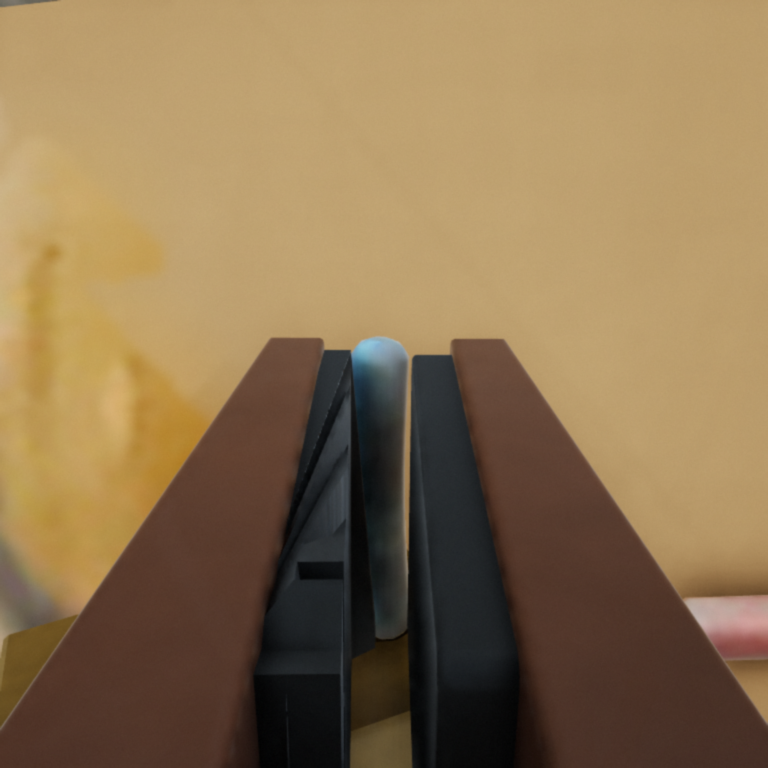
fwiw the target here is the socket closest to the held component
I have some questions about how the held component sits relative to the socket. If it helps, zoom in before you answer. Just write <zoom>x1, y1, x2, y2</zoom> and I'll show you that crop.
<zoom>210, 360, 610, 760</zoom>
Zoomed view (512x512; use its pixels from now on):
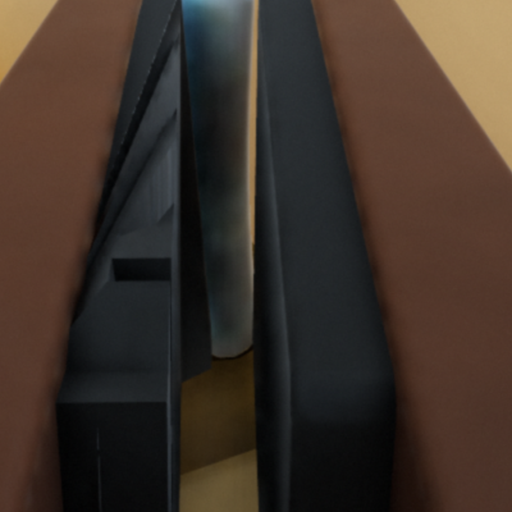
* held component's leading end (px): (226, 345)
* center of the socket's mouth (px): (226, 335)
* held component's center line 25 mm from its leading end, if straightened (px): (178, 48)
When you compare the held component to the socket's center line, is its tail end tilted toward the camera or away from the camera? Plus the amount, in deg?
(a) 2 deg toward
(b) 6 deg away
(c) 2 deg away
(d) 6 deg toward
a
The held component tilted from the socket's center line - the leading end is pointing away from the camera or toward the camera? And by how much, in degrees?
away, 2 deg
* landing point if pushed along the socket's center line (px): (229, 360)
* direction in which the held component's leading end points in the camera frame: [0.02, 0.90, 0.44]
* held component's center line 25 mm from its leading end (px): (218, 49)
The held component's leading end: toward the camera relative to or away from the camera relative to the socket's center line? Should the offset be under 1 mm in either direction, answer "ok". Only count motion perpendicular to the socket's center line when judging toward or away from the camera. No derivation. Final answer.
toward
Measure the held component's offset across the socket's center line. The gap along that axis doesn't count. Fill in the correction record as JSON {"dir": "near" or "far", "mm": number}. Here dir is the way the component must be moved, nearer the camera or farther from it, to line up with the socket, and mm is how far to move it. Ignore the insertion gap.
{"dir": "far", "mm": 2.9}
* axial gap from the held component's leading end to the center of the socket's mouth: 1.5 mm
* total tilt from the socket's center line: 6 deg
